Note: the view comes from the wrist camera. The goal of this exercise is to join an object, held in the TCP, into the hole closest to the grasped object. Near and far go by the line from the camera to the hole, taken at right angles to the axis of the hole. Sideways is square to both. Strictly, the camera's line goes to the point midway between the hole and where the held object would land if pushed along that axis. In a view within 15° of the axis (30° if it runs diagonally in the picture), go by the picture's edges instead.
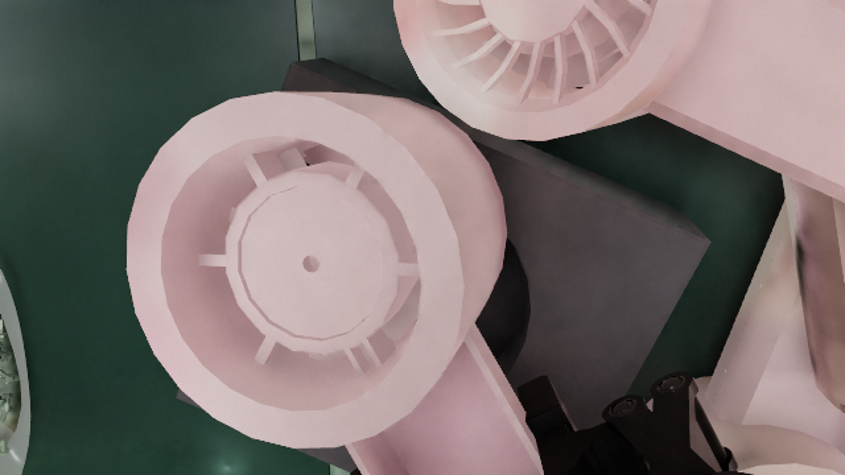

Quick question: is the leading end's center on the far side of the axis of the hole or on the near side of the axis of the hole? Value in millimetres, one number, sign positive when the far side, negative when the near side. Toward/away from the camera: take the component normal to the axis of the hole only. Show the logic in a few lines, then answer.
Leading end at (376, 228), hole at (400, 306)
Gap along the axis ≈ 8.3 mm
Pushed straight in, it lands at (382, 219)
Its miss has a component of 68.3 px to the near side
Scale that way ≈ 3.88 px/mm
Offset = 68.3 / 3.88 = 17.6 mm
Answer: -17.6
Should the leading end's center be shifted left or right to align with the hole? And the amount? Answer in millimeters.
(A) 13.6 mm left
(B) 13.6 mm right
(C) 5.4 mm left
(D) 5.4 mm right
B
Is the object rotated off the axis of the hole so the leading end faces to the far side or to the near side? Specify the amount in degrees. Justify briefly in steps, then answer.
Leading end at (376, 228)
30 mm back along its center line: (325, 255)
If it were straight, that would be at (348, 268)
The difference has a component of 0.5 px to the near side
At about 4.93 px/mm, that's 0.5 / 4.93 = 0.1 mm
Its back end leans asin(0.1 / 30) = 0° that way
Answer: 0°
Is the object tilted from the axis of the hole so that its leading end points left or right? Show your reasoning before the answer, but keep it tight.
Leading end at (376, 228)
30 mm back along its center line: (325, 255)
If it were straight, that would be at (348, 268)
The difference has a component of 25.9 px left
At about 5.29 px/mm, that's 25.9 / 5.29 = 4.9 mm
Its back end leans asin(4.9 / 30) = 9° that way, so its leading end points right
Answer: Right
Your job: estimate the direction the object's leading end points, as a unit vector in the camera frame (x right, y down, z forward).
[0.26, -0.18, 0.95]
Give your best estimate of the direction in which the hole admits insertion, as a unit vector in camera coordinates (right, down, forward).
[0.12, -0.27, 0.96]
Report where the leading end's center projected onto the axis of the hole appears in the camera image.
(395, 318)
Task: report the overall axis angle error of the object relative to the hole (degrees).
9°
